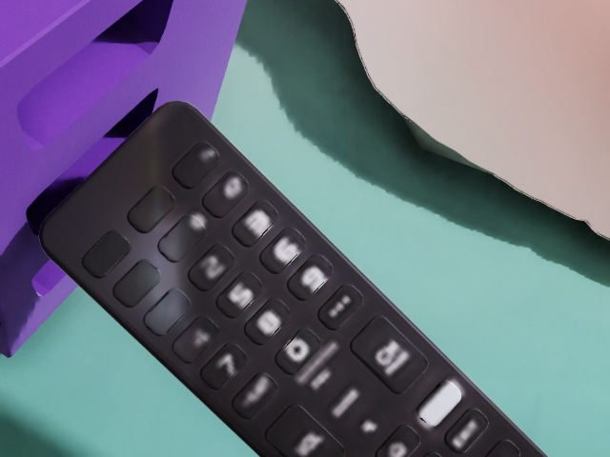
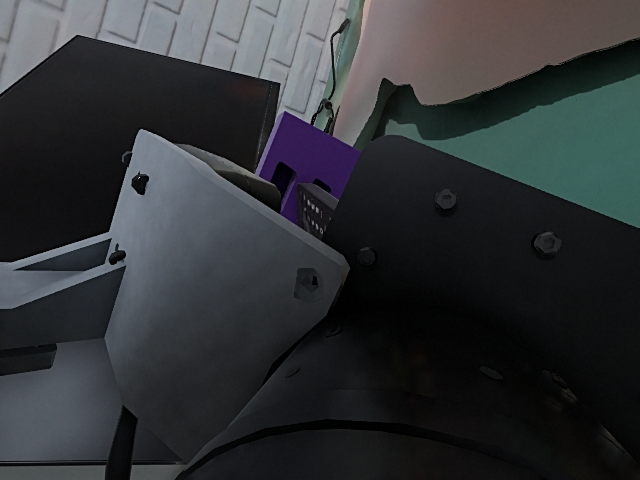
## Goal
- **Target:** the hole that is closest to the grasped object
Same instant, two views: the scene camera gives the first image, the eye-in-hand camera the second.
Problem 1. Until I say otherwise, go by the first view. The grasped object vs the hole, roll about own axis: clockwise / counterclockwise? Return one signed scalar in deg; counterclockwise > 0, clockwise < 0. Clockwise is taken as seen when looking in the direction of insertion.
28
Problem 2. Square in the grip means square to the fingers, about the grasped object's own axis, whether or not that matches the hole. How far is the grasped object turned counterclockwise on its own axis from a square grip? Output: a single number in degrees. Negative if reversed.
28
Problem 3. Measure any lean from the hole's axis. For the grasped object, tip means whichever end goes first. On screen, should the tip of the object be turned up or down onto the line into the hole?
down
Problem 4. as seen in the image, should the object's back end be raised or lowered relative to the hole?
it should be raised.
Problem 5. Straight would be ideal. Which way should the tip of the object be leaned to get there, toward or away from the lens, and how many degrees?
Away from the lens, 8°
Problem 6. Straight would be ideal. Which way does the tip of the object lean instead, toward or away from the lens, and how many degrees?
Toward the lens, 8°
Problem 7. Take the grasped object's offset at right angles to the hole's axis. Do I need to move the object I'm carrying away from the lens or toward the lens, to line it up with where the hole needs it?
I need to move it away from the lens.
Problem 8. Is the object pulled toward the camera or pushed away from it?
pulled
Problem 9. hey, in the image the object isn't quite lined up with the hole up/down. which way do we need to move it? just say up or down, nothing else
down
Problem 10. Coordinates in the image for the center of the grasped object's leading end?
(108, 164)
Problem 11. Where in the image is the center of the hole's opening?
(95, 165)
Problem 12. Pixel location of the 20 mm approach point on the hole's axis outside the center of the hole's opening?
(162, 213)
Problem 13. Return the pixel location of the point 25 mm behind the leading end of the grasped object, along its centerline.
(188, 241)
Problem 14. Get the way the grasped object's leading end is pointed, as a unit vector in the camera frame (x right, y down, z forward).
[-0.71, -0.70, -0.08]
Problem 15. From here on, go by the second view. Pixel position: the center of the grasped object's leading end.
(305, 204)
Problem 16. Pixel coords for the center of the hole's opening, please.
(314, 204)
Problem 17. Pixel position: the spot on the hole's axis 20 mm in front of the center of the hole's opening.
(320, 208)
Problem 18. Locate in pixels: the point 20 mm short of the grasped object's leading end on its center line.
(313, 211)
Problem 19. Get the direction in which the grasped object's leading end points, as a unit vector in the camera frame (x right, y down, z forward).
[-0.40, -0.42, 0.82]
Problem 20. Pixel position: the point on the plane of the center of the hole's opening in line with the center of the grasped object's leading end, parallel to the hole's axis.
(304, 203)
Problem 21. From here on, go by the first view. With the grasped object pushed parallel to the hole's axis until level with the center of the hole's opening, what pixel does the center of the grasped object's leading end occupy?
(88, 150)
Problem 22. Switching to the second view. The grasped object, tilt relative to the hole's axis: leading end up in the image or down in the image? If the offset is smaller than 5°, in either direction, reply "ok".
Up
